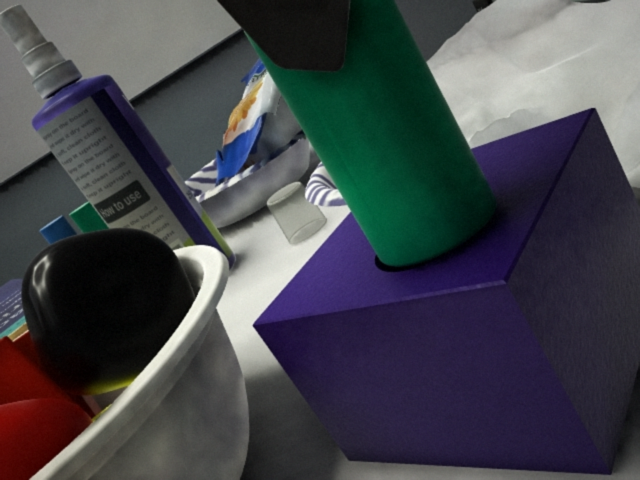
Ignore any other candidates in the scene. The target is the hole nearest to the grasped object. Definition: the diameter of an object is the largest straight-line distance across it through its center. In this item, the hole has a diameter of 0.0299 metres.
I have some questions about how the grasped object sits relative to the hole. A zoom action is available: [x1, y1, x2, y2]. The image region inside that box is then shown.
[210, 30, 590, 410]
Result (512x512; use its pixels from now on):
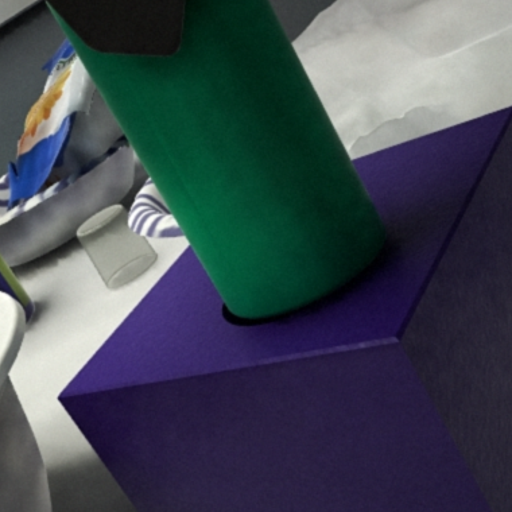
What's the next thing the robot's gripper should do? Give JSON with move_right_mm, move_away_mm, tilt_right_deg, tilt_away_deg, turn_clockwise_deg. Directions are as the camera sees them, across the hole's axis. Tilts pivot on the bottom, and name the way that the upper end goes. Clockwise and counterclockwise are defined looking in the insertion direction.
{"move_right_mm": -1.4, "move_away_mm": 3.1, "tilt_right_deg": -1, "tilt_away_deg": -1, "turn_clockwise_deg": 0}
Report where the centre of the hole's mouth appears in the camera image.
[298, 272]
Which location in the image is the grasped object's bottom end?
[305, 269]
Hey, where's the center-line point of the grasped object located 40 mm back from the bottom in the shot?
[188, 56]
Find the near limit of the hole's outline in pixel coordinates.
[316, 304]
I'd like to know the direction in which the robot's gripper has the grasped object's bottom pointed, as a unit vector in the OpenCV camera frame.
[0.50, 0.81, 0.29]
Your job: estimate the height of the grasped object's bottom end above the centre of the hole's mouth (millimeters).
1 mm
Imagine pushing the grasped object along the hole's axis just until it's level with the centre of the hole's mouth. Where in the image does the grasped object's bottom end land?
[309, 274]
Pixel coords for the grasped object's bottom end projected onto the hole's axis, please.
[295, 267]
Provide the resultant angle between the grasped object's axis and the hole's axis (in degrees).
1 deg
